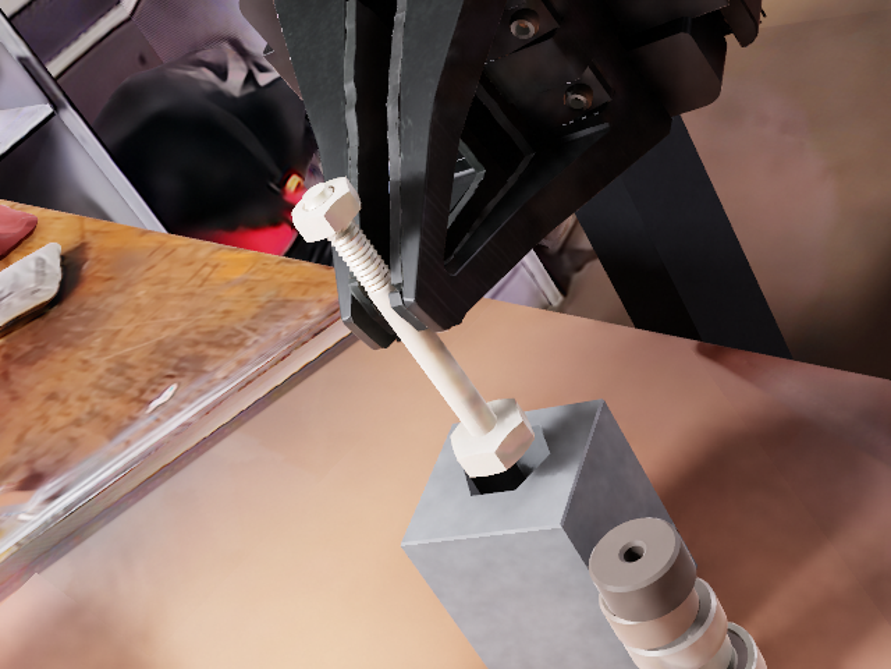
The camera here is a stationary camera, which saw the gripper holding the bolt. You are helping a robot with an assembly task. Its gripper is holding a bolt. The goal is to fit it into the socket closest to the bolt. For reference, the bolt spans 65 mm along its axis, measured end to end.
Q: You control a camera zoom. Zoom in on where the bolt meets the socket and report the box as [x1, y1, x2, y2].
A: [260, 140, 740, 620]
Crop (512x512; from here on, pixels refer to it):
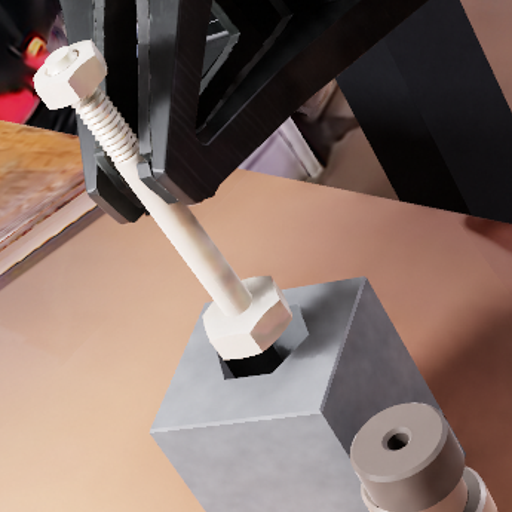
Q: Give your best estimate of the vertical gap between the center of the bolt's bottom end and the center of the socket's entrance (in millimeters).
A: 8.4 mm
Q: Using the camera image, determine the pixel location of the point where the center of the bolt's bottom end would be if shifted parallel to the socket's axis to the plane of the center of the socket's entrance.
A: (275, 360)
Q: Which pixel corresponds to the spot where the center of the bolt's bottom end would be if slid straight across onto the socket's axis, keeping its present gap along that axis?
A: (241, 310)
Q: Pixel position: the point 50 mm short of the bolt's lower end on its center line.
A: (108, 126)
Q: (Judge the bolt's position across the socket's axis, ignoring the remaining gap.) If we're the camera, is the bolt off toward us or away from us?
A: toward us
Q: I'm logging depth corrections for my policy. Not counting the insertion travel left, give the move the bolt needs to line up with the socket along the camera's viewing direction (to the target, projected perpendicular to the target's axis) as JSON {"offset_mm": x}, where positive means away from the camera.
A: {"offset_mm": 7.7}
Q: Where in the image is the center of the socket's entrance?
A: (261, 341)
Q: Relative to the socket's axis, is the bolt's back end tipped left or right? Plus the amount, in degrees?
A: Left, 3 degrees
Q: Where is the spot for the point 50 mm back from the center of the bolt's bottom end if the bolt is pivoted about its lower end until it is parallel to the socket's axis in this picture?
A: (123, 118)
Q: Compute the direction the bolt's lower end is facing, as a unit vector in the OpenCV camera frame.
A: [0.51, 0.72, 0.48]
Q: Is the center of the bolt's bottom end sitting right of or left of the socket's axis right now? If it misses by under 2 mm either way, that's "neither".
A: neither
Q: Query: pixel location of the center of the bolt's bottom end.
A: (255, 329)
